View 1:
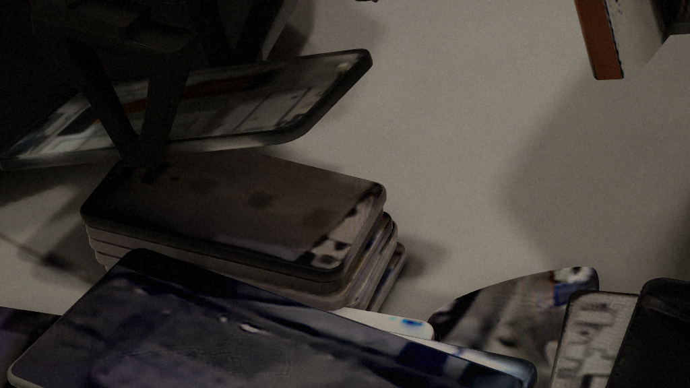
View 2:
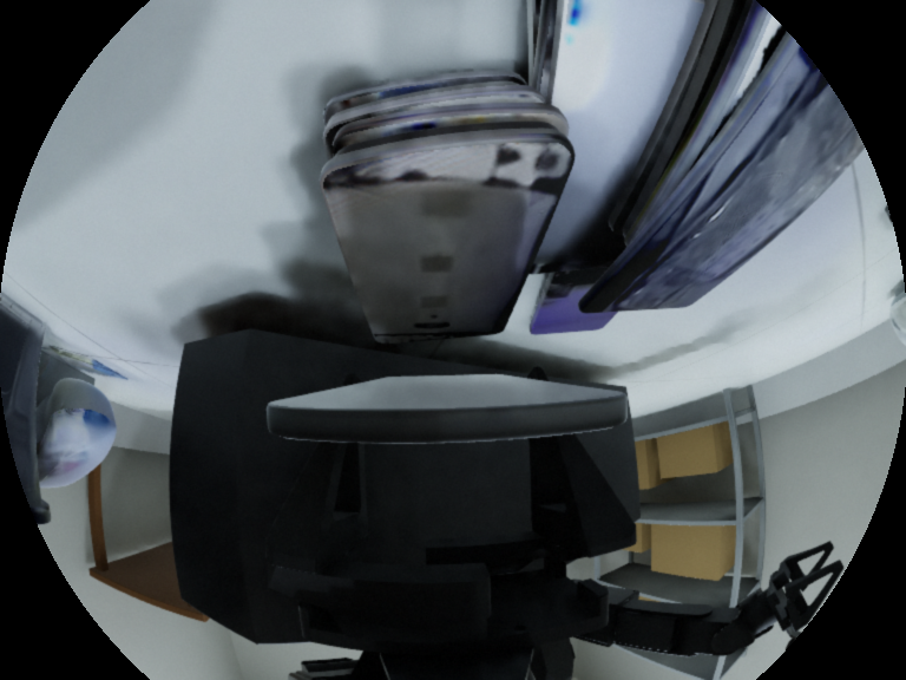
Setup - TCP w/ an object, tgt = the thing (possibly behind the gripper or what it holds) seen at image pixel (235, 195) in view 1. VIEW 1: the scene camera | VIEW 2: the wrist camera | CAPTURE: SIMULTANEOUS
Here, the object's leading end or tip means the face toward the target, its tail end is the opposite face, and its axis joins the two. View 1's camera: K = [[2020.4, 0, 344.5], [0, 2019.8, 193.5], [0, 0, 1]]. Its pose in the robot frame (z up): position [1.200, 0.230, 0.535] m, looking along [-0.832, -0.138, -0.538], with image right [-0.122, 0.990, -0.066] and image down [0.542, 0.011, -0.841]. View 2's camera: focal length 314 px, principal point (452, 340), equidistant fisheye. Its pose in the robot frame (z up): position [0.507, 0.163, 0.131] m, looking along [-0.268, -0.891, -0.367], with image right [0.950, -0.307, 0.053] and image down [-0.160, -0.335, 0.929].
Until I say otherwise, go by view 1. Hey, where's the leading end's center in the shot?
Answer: (183, 116)
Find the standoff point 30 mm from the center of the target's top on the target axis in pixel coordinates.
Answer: (228, 136)
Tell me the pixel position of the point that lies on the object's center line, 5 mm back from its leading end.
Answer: (179, 106)
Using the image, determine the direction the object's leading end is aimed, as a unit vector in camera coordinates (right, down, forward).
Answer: [0.32, 0.87, 0.38]
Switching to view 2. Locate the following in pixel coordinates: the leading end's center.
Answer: (444, 382)
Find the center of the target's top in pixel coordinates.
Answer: (437, 281)
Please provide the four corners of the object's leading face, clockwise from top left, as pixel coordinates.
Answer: (247, 405), (388, 376), (498, 373), (646, 393)
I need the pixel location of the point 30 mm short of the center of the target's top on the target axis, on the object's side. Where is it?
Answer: (439, 351)
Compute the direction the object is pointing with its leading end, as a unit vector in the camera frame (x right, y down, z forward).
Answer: [-0.03, -1.00, 0.08]
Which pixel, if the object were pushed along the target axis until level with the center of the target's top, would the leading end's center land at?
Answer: (441, 305)
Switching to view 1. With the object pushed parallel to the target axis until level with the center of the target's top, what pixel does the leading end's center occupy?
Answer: (192, 187)
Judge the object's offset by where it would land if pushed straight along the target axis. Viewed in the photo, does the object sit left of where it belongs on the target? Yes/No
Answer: Yes
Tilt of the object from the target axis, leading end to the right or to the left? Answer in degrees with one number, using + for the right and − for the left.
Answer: 13.7
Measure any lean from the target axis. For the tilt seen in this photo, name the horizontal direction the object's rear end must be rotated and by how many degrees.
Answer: Right, 13.7°
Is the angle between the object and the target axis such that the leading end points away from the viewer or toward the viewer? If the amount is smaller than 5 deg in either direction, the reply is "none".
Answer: Toward
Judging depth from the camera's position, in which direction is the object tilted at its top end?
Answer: Away from the camera's position
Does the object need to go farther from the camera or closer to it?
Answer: Closer to the camera, by 10 mm.
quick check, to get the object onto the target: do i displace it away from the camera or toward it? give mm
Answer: toward the camera, 10 mm
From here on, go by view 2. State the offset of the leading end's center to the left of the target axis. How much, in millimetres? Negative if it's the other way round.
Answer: -1
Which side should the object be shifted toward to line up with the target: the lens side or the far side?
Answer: the lens side
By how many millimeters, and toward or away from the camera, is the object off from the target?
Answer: 21 mm away from the camera.
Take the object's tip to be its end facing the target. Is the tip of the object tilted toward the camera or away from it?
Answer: toward
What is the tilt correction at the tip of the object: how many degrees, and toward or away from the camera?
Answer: 17.1° away from the camera
